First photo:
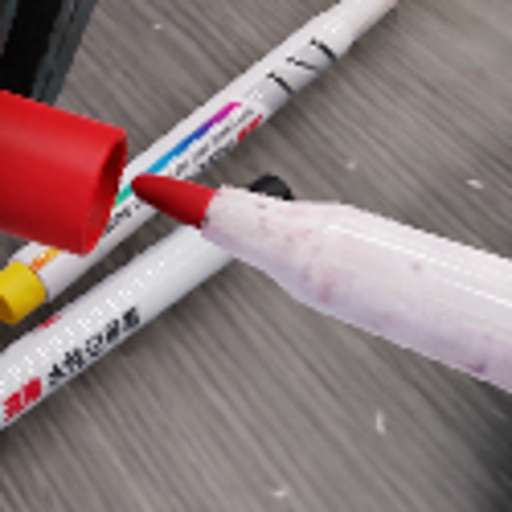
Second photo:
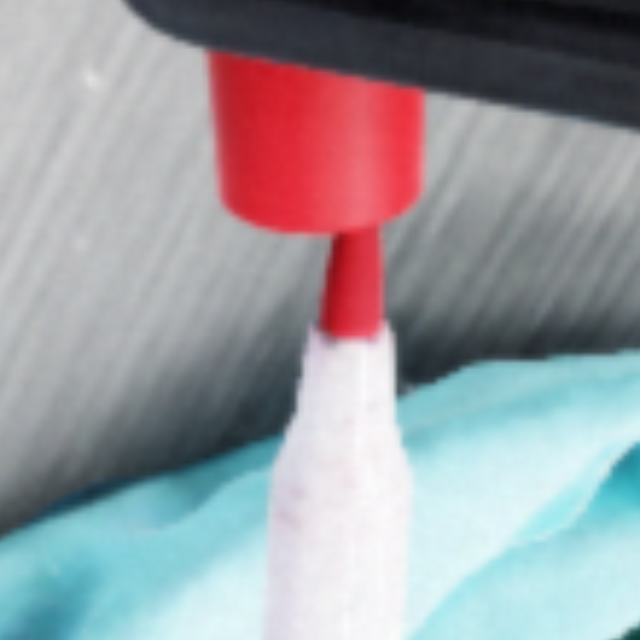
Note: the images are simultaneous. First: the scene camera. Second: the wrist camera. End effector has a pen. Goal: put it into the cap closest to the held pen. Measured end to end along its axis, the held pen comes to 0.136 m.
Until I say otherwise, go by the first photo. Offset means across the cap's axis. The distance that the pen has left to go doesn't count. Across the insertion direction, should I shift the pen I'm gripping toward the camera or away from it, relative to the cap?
I should shift it toward the camera.

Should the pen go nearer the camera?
Yes

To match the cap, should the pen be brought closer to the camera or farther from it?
Closer

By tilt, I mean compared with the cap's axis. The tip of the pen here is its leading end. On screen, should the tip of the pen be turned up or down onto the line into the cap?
down

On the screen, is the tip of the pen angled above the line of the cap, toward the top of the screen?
Yes

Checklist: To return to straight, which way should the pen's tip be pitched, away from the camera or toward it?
The tip should be pitched 8° toward the camera.

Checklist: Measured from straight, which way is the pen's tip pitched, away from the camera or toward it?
The tip is pitched 8° away from the camera.

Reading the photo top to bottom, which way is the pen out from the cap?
Toward the top

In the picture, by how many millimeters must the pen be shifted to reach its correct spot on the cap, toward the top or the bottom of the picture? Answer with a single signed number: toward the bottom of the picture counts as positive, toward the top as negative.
+1.7 mm

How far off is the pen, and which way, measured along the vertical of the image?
1.7 mm toward the top
